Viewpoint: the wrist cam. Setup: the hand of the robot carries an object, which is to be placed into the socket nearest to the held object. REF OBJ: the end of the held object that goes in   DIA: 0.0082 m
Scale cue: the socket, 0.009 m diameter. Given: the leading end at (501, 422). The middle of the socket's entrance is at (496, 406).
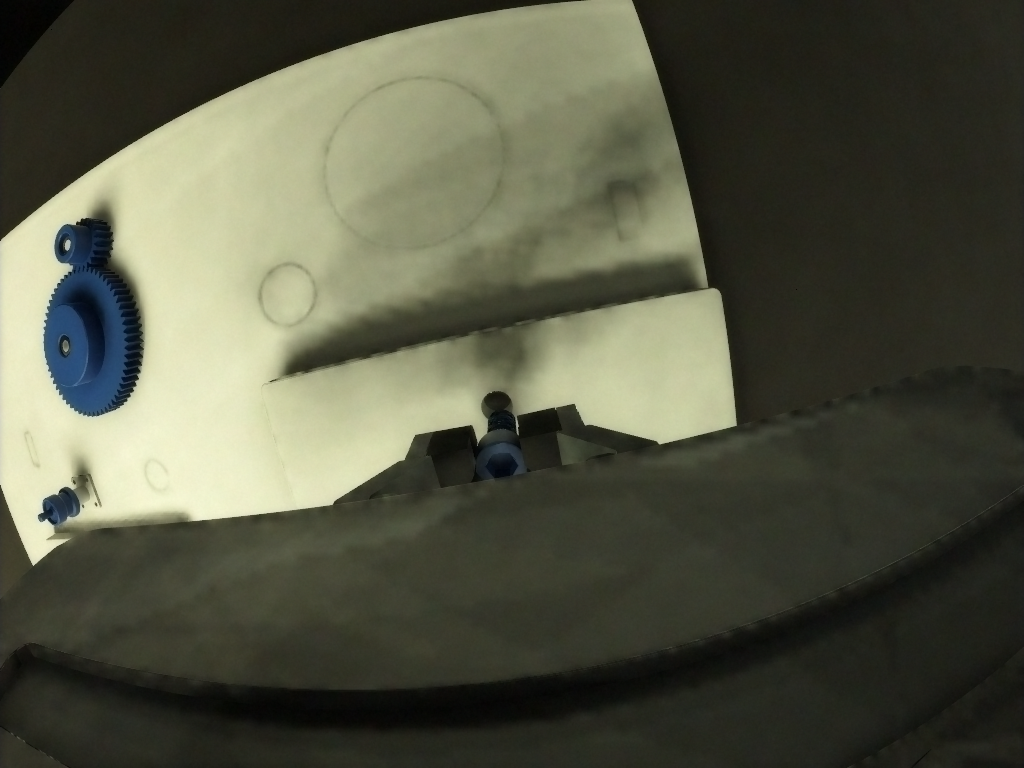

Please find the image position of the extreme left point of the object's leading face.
(487, 422)

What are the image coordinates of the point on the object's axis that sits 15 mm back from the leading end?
(501, 443)

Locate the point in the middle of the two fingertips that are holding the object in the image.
(501, 443)

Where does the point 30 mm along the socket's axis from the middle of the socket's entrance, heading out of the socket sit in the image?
(495, 434)

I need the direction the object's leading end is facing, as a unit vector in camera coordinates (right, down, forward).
[-0.01, -0.30, 0.95]

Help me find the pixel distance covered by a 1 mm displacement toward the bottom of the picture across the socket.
3.3

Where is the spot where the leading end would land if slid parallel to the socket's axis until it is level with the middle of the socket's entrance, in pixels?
(502, 418)

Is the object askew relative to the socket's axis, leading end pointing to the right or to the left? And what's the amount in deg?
0°

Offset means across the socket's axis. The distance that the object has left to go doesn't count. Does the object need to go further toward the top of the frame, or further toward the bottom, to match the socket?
Further toward the top

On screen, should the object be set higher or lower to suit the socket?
higher

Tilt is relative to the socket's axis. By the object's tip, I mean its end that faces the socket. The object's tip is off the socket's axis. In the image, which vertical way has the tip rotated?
Up

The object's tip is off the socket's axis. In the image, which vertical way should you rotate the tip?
Down
